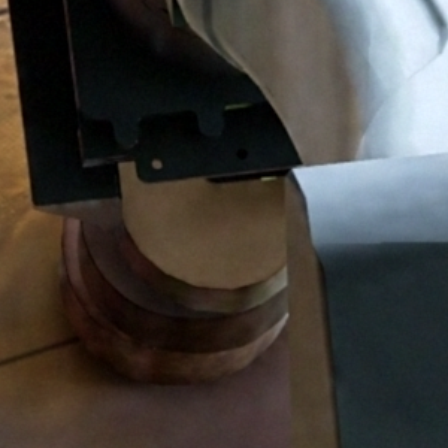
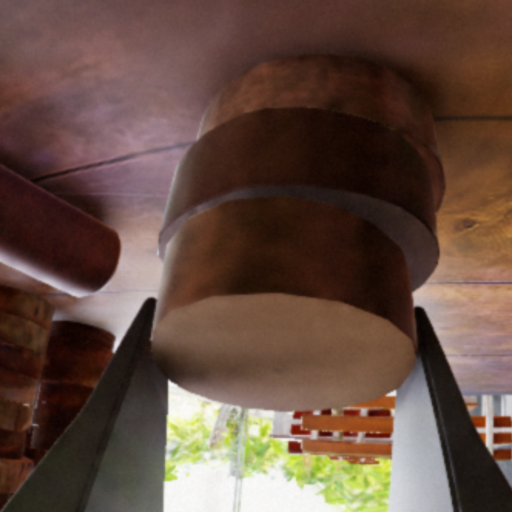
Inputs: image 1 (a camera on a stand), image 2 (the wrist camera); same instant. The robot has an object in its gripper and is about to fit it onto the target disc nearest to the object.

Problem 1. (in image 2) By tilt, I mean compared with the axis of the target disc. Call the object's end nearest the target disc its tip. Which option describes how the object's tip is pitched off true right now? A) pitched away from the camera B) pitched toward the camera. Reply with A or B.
A
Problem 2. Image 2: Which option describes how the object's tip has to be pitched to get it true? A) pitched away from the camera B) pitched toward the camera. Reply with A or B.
B
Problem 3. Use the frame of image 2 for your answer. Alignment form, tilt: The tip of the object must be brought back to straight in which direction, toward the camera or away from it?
The tip must be brought back 10.3° toward the camera.
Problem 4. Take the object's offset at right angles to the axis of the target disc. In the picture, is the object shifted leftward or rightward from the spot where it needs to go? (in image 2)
It's shifted leftward.
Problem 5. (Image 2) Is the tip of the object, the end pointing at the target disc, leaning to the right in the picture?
No
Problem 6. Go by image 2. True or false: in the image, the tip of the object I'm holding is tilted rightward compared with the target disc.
False
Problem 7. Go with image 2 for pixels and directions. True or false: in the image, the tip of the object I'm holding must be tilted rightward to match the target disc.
True
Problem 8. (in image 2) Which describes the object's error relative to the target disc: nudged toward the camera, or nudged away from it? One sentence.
It's nudged toward the camera.
